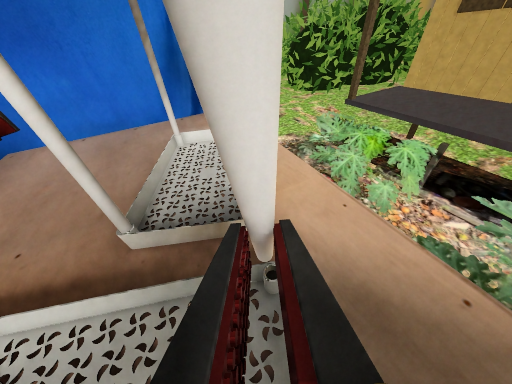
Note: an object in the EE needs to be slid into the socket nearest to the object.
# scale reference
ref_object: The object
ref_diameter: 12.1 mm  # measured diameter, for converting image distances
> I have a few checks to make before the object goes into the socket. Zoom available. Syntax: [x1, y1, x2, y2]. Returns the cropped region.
[230, 190, 330, 290]
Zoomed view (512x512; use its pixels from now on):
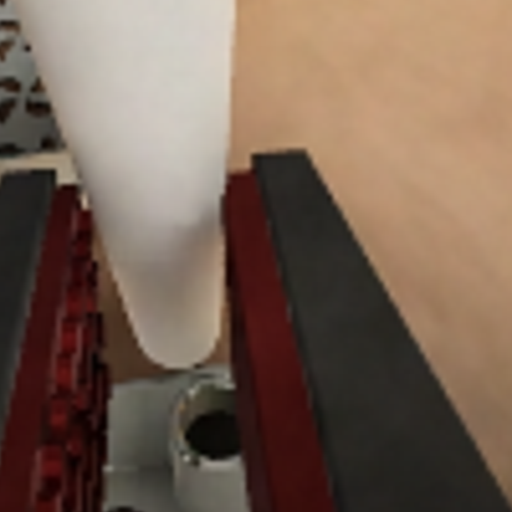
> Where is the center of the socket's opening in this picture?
(217, 420)
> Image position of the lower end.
(177, 324)
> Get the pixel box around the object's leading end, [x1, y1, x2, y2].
[135, 281, 219, 369]
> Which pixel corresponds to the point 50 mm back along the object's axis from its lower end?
(161, 224)
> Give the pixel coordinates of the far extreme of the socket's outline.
(214, 384)
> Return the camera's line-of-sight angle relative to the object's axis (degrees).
11°
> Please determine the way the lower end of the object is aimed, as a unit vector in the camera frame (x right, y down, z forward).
[0.07, 0.48, 0.87]
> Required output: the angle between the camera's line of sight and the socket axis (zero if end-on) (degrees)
26°
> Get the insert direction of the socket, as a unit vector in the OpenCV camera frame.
[0.07, 0.76, 0.64]
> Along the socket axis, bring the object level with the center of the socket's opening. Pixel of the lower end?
(185, 426)
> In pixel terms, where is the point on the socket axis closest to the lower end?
(213, 318)
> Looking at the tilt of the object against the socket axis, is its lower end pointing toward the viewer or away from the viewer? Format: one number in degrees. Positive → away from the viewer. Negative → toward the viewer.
21
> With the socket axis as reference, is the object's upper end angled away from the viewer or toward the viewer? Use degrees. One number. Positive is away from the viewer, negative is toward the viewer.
-21
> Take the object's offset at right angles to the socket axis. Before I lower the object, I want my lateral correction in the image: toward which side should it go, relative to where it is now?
The right.
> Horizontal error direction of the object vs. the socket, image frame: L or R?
L
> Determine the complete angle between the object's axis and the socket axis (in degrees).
21°
